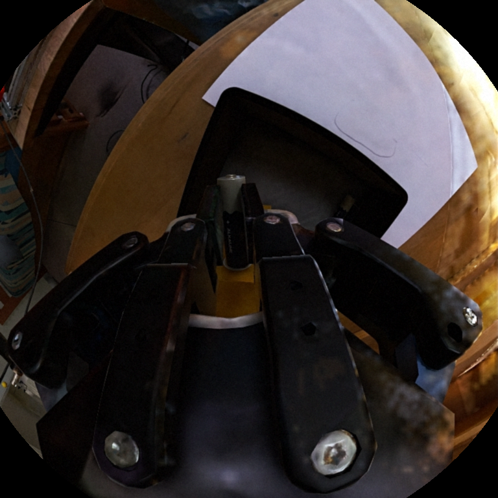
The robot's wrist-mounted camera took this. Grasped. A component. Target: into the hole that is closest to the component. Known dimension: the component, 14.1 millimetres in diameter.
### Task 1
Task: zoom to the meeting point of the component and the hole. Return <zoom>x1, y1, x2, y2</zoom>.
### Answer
<zoom>190, 170, 340, 320</zoom>
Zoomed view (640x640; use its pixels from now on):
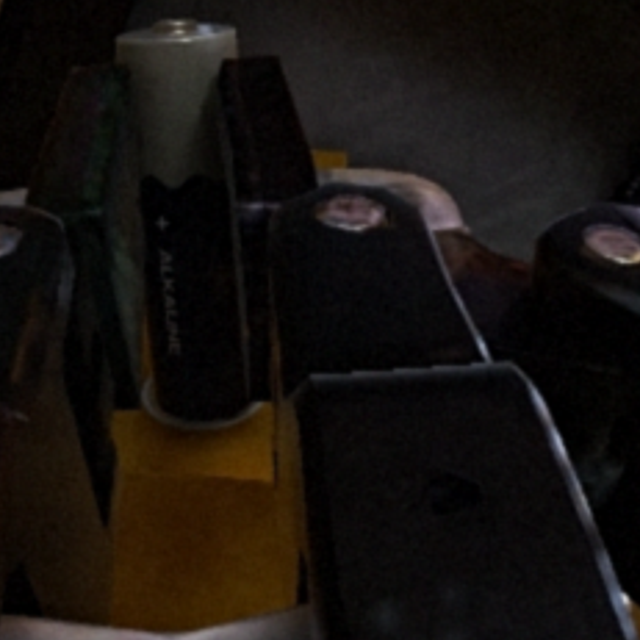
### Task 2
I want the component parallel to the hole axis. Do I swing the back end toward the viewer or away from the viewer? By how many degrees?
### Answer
7° toward
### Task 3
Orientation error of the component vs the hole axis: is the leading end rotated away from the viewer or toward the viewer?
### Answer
Toward
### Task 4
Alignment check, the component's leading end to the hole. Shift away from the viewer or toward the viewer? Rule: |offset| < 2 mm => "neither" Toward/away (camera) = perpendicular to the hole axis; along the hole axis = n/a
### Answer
Away
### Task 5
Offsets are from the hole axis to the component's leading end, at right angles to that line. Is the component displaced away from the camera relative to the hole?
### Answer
No
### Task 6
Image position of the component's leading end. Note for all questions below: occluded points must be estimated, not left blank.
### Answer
(205, 395)
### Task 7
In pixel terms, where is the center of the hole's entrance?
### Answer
(204, 389)
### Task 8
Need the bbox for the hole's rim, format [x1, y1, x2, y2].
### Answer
[147, 356, 261, 426]
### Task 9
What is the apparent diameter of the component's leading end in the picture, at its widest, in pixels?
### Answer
102
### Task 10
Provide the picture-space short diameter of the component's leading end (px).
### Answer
51
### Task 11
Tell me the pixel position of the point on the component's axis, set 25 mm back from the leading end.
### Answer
(190, 223)
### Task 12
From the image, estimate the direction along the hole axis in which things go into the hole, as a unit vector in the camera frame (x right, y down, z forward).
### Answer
[0.03, 0.83, 0.55]
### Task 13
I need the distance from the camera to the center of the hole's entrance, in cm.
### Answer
12.5 cm
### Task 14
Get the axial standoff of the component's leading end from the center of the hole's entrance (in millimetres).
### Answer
2.6
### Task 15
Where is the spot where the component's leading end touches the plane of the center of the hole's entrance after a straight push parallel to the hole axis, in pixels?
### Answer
(206, 410)
